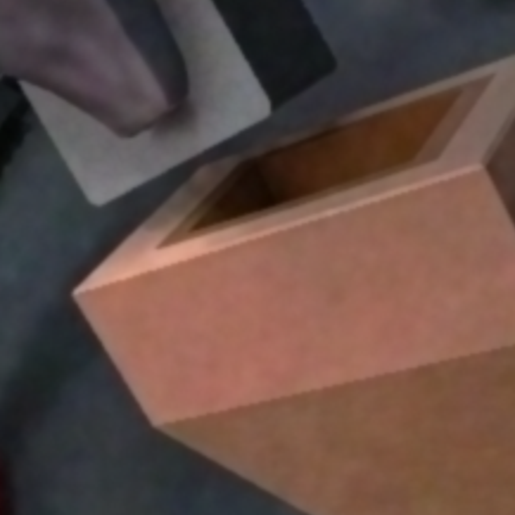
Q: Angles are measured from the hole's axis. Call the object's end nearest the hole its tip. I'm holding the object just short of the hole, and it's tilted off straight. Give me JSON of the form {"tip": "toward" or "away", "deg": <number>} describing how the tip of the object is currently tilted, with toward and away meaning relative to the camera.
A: {"tip": "toward", "deg": 9}
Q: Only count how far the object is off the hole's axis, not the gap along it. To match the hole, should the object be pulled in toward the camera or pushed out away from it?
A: Pulled in
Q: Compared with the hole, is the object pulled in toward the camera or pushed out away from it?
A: Pushed out
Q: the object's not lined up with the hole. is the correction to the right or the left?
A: to the right
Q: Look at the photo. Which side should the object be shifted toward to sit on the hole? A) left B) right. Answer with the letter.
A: B
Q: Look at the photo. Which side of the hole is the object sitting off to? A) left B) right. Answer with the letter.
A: A
